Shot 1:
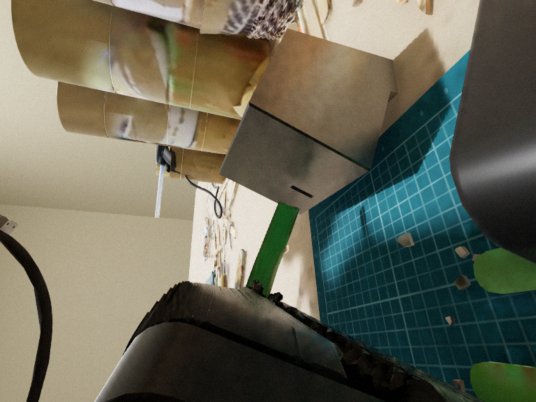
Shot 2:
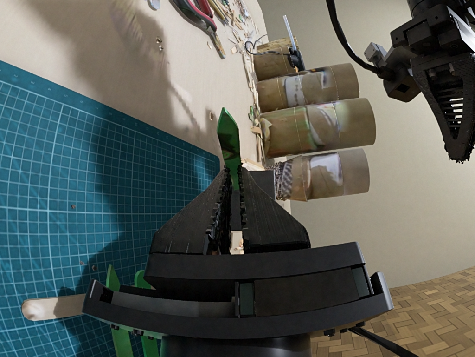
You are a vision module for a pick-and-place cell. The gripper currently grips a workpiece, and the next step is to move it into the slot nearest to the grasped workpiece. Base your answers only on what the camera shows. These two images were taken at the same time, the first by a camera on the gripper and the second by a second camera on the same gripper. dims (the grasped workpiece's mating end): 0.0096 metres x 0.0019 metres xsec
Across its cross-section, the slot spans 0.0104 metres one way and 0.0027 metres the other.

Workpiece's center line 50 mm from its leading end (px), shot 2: (235, 168)
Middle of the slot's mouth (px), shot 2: (236, 193)
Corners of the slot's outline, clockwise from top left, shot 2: (230, 191), (242, 191), (242, 194), (230, 194)
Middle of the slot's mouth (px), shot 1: (302, 191)
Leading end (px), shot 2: (238, 188)

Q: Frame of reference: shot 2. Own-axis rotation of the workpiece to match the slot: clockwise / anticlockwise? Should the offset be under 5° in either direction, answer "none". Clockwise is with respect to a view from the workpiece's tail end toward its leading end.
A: Clockwise
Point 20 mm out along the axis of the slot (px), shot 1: (287, 233)

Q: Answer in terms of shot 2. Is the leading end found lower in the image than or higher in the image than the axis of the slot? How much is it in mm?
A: Higher, 2.9 mm

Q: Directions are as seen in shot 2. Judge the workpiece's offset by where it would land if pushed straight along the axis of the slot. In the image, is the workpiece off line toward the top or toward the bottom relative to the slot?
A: Toward the top
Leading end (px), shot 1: (289, 204)
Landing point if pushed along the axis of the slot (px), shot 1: (294, 191)
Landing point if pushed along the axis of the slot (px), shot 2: (239, 190)
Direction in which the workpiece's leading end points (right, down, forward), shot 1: [0.35, -0.85, 0.40]
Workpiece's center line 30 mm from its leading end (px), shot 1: (264, 271)

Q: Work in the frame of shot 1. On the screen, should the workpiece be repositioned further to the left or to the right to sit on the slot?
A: It should be repositioned further to the right.

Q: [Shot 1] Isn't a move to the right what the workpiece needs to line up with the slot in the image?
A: Yes
